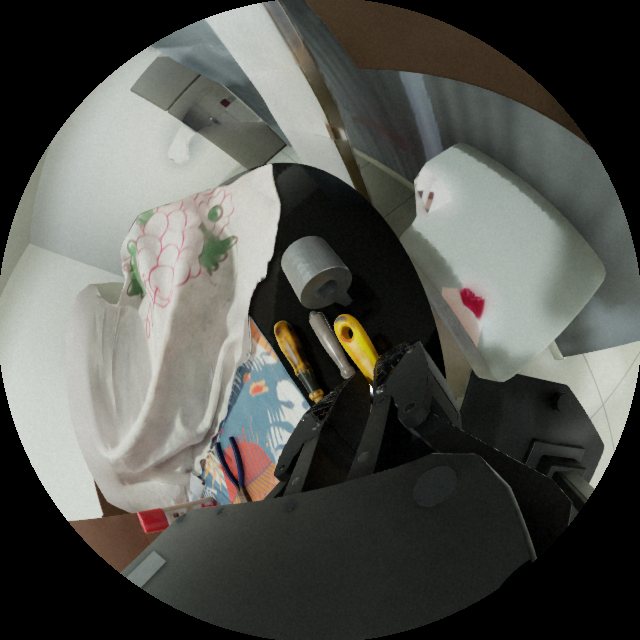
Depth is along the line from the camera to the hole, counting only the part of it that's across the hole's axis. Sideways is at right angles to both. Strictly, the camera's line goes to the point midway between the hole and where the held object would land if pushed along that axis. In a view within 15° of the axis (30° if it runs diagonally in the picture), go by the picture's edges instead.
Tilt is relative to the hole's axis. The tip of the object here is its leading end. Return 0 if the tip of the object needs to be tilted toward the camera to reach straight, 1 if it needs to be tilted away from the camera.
1

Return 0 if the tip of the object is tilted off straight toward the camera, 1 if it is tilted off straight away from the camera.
0

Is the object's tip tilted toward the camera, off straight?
Yes.

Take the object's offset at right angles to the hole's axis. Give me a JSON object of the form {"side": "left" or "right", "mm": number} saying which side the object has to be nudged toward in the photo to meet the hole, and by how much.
{"side": "right", "mm": 3.3}

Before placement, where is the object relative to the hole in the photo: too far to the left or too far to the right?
It's too far to the left.
